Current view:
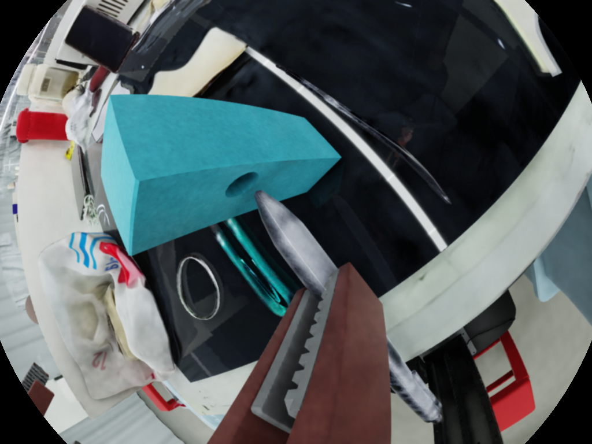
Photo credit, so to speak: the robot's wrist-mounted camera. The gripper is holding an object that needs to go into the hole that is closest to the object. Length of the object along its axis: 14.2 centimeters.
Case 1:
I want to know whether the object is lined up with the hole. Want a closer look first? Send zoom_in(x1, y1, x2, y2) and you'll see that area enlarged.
zoom_in(170, 110, 350, 290)
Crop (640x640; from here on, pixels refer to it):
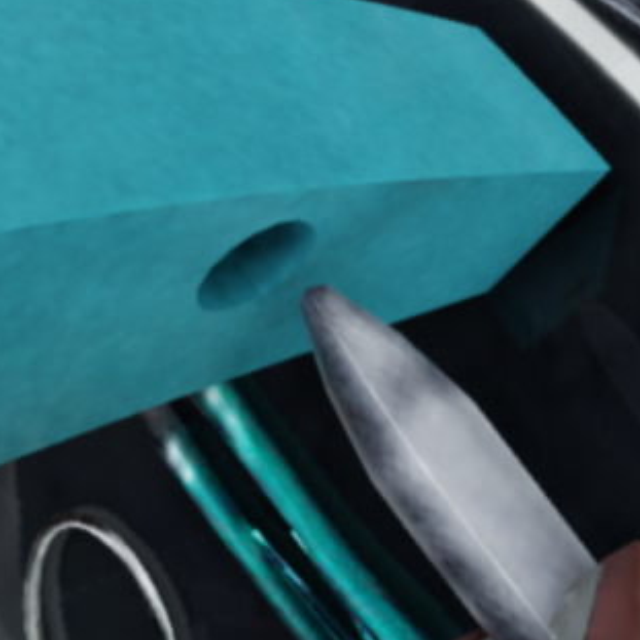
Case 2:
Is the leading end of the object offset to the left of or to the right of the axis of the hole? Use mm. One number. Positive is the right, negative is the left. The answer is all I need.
2.2
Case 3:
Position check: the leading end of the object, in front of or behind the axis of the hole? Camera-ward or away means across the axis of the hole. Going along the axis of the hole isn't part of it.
Behind
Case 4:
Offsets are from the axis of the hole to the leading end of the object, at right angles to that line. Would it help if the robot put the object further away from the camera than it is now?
No
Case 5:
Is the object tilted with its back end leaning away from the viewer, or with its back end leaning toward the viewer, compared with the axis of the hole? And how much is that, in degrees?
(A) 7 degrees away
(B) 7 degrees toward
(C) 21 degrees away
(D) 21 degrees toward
A
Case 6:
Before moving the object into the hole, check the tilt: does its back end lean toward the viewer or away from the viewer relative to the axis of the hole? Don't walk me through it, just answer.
Away
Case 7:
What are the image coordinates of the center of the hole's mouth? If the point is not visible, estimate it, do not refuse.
(258, 267)
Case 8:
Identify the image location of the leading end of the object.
(306, 286)
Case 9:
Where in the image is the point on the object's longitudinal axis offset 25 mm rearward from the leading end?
(487, 524)
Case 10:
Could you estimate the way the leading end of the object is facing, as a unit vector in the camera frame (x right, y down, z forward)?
[-0.61, -0.80, 0.00]
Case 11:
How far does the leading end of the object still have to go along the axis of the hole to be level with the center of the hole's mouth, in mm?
1.7 mm
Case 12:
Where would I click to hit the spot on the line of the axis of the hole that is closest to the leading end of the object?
(269, 283)
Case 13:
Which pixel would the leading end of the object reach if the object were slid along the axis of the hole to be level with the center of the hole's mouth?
(295, 271)
